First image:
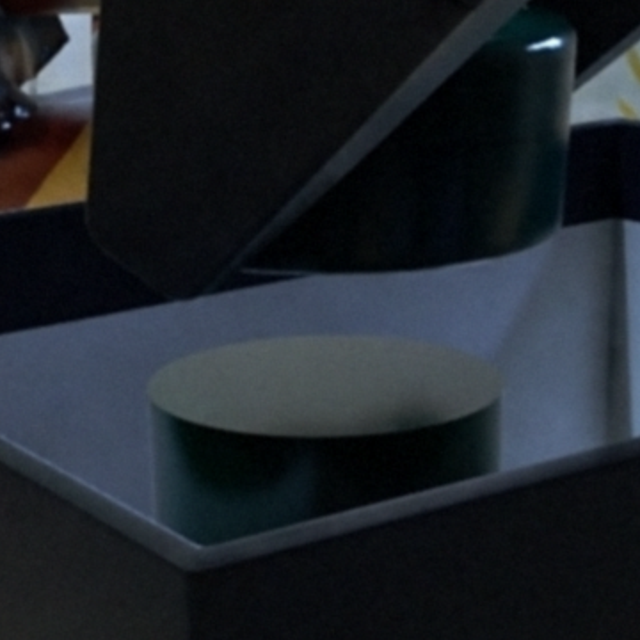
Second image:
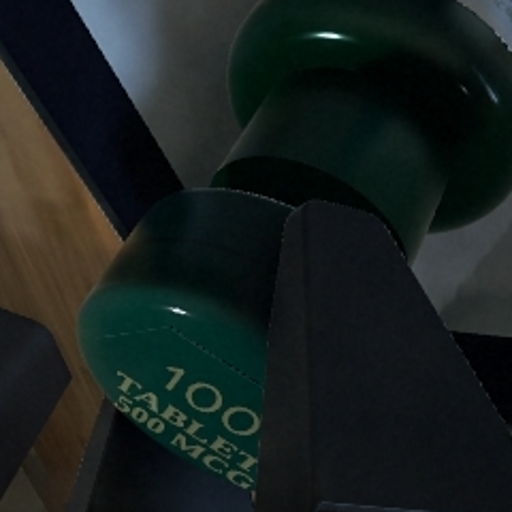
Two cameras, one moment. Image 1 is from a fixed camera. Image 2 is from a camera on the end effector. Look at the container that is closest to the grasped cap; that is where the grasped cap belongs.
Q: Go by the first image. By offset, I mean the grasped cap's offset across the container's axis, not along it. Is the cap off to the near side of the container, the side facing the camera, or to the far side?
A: far
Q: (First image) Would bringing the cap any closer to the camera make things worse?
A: No
